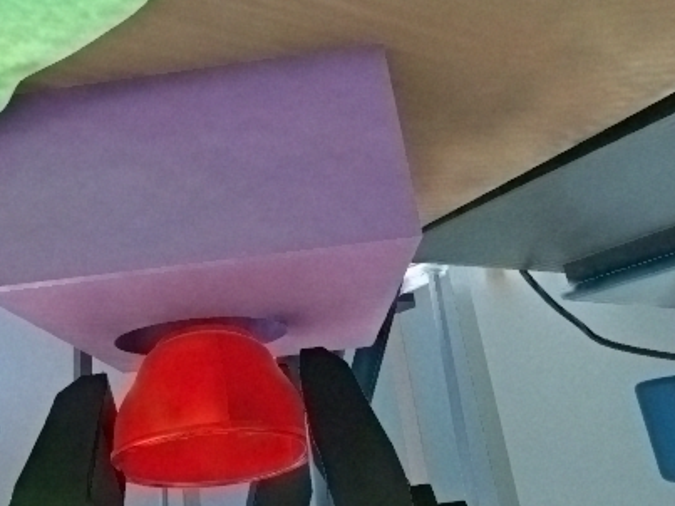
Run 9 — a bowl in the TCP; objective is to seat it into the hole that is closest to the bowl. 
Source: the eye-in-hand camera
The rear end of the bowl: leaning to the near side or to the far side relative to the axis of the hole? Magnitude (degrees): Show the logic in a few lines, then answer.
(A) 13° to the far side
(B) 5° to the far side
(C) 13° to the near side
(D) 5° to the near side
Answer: If it were straight, the bowl would be seen about 79° from end-on
It's seen about 66° from end-on
Its rear end leans 79 - 66 = 13° to the near side, so its leading end points to the far side
Answer: C

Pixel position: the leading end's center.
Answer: (205, 346)

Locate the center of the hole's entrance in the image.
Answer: (202, 338)

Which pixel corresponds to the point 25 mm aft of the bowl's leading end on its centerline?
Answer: (212, 446)

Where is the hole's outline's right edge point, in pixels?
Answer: (287, 331)

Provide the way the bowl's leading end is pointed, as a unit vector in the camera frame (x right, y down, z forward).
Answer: [-0.09, -0.82, 0.57]

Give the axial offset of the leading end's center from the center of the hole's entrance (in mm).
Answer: 2.7 mm

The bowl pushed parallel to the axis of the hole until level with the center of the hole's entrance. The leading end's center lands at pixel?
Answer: (204, 335)
